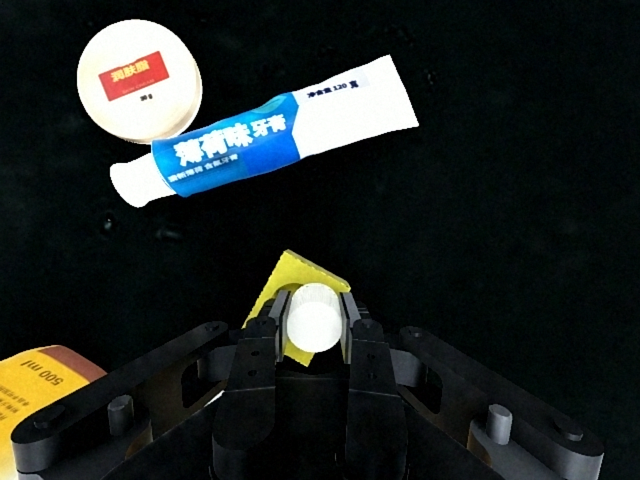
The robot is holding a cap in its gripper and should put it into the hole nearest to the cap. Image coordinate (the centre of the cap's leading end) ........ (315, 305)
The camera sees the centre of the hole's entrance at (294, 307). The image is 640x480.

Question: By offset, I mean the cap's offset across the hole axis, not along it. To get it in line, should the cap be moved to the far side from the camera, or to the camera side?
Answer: To the far side from the camera, 5.7 mm.

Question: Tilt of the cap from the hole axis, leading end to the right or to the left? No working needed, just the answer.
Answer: left

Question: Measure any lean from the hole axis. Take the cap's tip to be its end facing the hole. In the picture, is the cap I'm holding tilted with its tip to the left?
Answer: Yes

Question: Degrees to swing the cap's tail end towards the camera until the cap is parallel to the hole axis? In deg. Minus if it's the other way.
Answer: 12
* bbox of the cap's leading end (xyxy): [291, 282, 339, 326]
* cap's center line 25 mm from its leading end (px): (314, 328)
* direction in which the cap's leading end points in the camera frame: [-0.01, -0.23, 0.97]
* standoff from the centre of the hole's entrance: 5.5 mm
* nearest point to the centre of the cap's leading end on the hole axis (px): (293, 310)
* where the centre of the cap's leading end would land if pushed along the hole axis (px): (315, 303)
